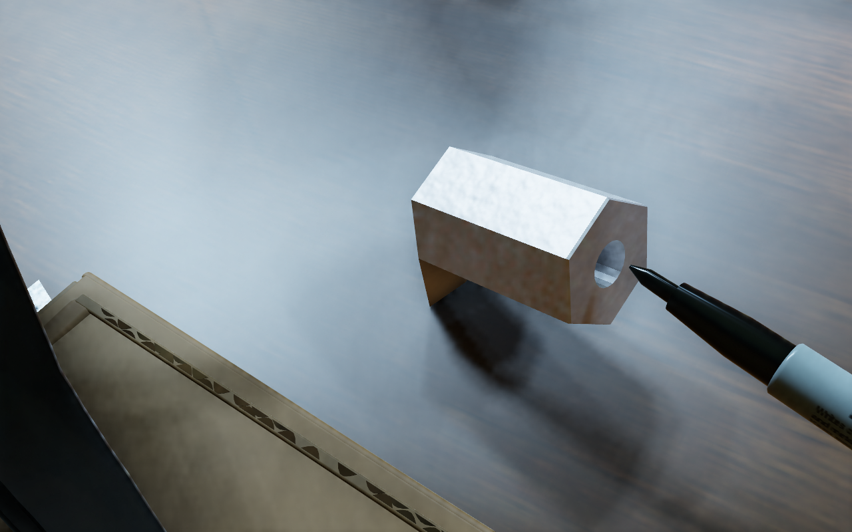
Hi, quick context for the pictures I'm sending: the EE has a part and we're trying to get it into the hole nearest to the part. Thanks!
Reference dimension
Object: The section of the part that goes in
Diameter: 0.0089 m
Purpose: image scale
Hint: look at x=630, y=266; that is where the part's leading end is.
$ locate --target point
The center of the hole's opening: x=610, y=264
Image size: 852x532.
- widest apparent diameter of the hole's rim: 50 px
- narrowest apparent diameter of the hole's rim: 26 px
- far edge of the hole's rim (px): x=622, y=268
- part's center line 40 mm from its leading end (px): x=807, y=383
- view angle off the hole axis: 59 degrees
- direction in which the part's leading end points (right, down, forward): [-0.72, -0.53, 0.45]
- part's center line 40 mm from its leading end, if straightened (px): x=820, y=336
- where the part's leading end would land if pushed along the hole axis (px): x=603, y=256
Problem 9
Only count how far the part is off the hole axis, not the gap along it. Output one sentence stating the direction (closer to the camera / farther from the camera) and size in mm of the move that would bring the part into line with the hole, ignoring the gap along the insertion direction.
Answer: Move it 3.5 mm farther from the camera.
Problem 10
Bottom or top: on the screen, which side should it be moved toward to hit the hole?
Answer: bottom
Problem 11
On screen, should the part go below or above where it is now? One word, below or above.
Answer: below
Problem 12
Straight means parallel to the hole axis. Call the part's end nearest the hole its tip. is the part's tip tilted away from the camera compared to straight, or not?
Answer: no
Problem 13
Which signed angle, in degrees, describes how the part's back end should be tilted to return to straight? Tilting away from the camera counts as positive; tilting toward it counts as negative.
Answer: -12°
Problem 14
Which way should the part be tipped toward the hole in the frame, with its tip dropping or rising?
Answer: dropping
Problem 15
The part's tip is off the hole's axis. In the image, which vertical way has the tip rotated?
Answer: Up
